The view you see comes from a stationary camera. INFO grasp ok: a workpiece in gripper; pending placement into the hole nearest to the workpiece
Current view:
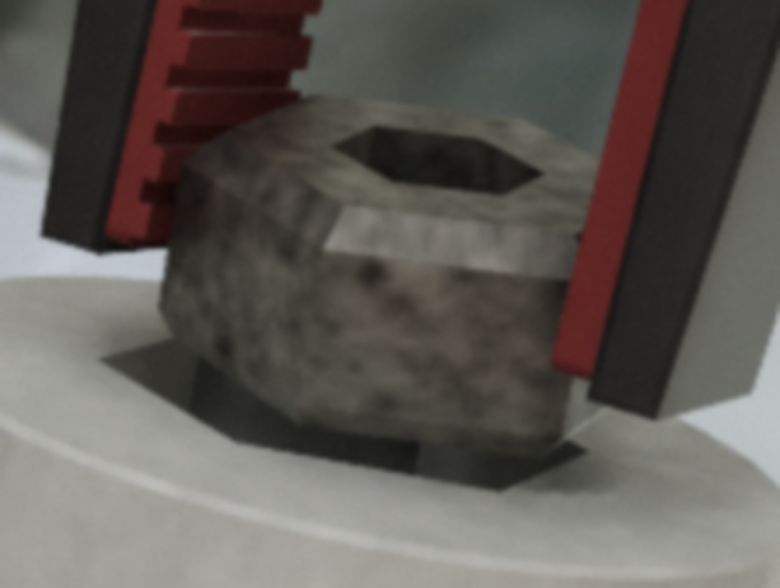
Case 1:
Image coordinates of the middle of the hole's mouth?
(342, 405)

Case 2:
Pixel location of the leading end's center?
(400, 366)

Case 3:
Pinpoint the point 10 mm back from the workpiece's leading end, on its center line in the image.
(424, 234)

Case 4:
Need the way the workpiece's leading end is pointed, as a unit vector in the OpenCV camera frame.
[-0.11, 0.94, 0.32]

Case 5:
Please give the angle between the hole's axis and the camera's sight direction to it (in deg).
76.1

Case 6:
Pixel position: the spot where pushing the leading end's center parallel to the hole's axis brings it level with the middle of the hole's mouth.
(388, 420)

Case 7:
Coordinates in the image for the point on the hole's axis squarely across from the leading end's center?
(354, 352)

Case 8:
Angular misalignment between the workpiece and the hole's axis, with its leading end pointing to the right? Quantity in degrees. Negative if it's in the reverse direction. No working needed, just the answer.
2.4

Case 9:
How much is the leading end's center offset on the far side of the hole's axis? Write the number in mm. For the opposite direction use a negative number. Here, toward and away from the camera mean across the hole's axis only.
-1.3

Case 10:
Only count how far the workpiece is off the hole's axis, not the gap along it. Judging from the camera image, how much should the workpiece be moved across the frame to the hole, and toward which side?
3.3 mm toward the left

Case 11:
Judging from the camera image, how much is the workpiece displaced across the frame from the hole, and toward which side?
3.3 mm toward the right

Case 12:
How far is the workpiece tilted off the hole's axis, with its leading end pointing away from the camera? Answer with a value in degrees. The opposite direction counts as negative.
7.0
